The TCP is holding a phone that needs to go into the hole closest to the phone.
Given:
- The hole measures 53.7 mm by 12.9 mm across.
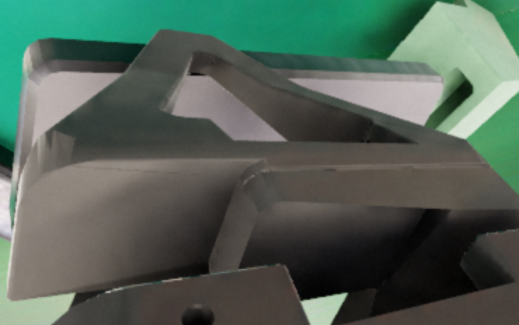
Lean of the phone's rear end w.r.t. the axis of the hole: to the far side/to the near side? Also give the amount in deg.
10° to the far side

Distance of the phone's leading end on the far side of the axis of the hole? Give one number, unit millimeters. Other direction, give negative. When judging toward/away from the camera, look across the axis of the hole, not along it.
-3

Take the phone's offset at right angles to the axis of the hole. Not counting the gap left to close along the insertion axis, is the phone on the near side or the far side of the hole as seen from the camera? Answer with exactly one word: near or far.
near

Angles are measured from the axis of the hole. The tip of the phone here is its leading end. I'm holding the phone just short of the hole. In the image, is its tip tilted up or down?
Down

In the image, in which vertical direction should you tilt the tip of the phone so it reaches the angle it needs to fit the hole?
Up

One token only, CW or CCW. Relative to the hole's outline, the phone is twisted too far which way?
CCW

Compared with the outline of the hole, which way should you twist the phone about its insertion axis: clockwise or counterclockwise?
Twist it clockwise.

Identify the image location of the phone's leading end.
(411, 127)

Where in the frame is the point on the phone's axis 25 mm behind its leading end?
(362, 130)

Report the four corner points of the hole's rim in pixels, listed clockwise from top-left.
(456, 64), (476, 89), (391, 171), (375, 147)

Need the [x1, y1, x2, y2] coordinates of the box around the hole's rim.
[375, 64, 476, 171]

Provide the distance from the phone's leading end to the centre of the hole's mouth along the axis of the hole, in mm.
13

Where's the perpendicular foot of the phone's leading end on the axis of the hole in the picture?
(404, 123)

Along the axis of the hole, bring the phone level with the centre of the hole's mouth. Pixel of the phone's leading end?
(429, 124)
